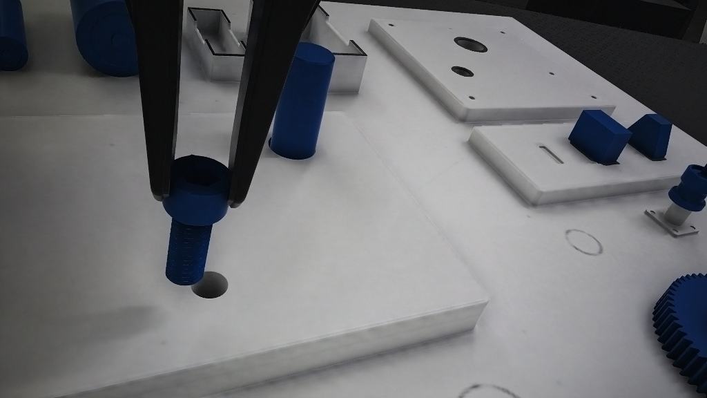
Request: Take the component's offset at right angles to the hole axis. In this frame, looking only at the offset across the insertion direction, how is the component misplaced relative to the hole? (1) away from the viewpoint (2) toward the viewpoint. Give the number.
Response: 2
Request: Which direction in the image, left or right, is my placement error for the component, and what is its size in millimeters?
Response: Left, 5.9 mm
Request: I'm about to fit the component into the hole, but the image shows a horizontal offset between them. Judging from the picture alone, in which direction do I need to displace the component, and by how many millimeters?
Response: Right, 5.9 mm.
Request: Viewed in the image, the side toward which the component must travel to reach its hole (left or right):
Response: Right
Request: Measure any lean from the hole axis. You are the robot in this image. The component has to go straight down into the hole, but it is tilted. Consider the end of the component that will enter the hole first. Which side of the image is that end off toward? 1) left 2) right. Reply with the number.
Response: 1
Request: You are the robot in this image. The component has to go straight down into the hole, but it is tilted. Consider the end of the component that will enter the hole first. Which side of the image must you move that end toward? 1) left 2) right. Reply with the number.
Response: 2
